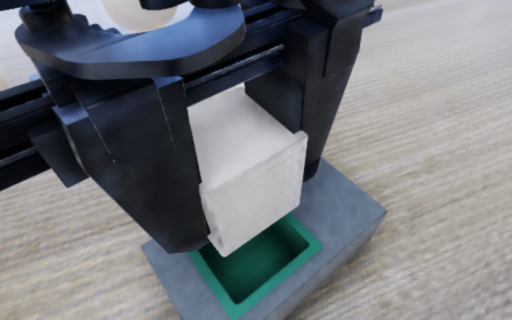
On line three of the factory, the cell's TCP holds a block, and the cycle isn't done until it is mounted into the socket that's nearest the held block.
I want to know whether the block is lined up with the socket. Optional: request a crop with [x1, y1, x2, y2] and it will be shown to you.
[70, 10, 380, 320]
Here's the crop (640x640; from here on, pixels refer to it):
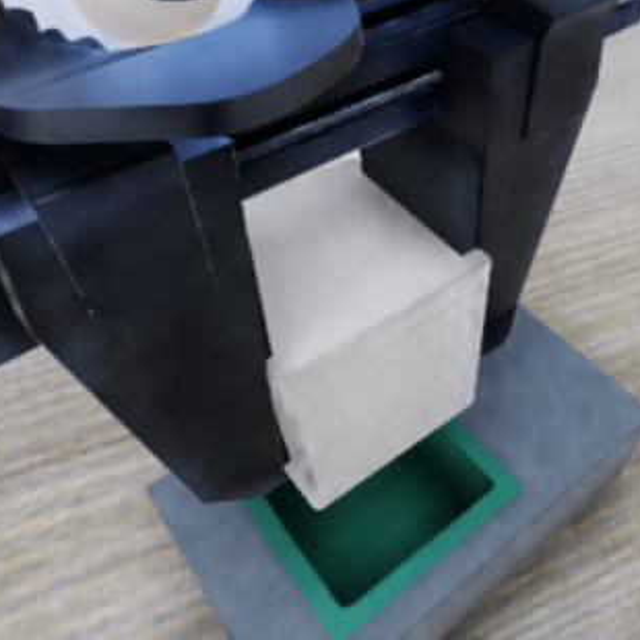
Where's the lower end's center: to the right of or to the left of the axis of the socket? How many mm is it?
Left, 2.1 mm
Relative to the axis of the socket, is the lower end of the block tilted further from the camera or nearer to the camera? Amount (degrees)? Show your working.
If it were straight, the block would be seen about 33° from end-on
It's seen about 36° from end-on
Its rear end leans 36 - 33 = 3° further from the camera, so its lower end points nearer to the camera
Final answer: Nearer, 3°
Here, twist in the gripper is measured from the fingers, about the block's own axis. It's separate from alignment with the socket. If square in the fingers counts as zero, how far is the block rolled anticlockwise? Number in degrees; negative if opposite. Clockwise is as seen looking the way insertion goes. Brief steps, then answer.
Across its lower end, its midline runs from (260, 442) to (416, 346)
Square in the fingers, that would run from (261, 443) to (415, 345)
So it's rolled about 1° clockwise
Final answer: -1
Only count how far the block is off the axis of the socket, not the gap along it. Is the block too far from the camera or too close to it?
Too far from the camera, by 7.5 mm.
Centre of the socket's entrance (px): (366, 474)
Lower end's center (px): (343, 391)
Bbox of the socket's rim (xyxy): [239, 367, 497, 612]
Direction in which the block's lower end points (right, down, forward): [0.02, 0.69, 0.73]
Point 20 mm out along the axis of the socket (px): (360, 413)
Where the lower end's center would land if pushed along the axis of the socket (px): (349, 436)
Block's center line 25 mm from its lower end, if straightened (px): (329, 285)
